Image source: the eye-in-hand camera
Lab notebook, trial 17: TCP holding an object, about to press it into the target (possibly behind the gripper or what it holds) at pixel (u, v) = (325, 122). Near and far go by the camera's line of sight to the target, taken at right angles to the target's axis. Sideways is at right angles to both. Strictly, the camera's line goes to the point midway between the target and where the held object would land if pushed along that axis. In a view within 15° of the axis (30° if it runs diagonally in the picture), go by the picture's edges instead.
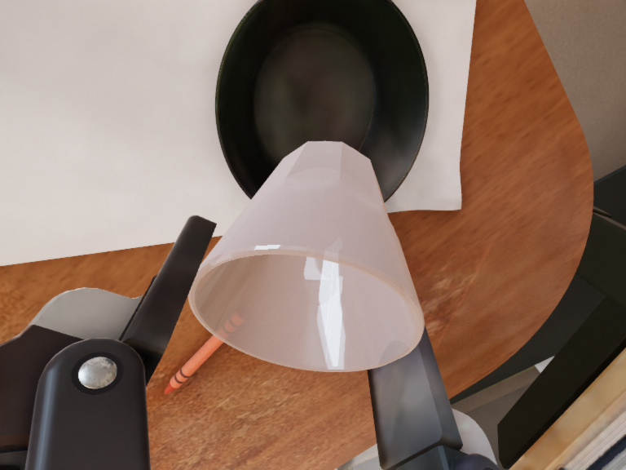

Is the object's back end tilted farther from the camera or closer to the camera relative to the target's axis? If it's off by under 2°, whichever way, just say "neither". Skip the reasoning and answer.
farther

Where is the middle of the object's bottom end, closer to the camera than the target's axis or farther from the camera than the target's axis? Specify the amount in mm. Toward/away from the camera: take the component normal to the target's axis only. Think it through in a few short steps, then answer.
Leading end at (327, 181), target at (325, 122)
Gap along the axis ≈ 17.2 mm
Pushed straight in, it lands at (321, 166)
Its miss has a component of 36.3 px farther from the camera
Scale that way ≈ 2.51 px/mm
Offset = 36.3 / 2.51 = 14.5 mm
So: farther, 14.5 mm

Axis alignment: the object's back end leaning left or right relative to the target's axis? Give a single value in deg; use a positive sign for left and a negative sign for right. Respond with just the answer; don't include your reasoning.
22

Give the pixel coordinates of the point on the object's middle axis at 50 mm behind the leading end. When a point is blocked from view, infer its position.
(306, 300)

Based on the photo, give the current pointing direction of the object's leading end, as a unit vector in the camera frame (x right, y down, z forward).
[0.14, -0.73, 0.67]

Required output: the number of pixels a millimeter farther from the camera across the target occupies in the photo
2.7

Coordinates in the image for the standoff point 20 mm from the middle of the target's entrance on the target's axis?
(333, 134)

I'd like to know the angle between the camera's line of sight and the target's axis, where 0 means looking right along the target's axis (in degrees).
14°
